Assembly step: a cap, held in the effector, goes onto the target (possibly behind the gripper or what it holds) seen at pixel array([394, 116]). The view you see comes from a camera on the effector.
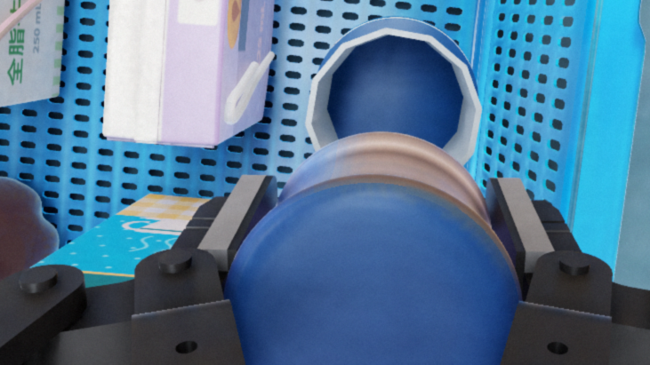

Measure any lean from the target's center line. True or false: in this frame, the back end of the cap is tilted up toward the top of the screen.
False

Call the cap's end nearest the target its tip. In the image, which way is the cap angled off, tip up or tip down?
Tip up

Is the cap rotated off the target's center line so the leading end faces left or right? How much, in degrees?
Right, 1°

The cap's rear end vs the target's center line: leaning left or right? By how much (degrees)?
Left, 1°

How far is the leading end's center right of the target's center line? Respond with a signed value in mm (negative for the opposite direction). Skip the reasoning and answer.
-2.6

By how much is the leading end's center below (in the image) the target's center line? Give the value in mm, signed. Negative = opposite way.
24.6

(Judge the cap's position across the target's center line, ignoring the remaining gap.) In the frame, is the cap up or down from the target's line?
It's down from the line in the frame.

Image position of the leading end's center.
(381, 238)

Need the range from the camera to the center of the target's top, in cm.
16.6 cm

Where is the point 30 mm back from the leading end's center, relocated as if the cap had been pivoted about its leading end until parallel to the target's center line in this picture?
(376, 286)

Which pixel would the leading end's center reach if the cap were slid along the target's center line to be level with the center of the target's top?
(383, 220)
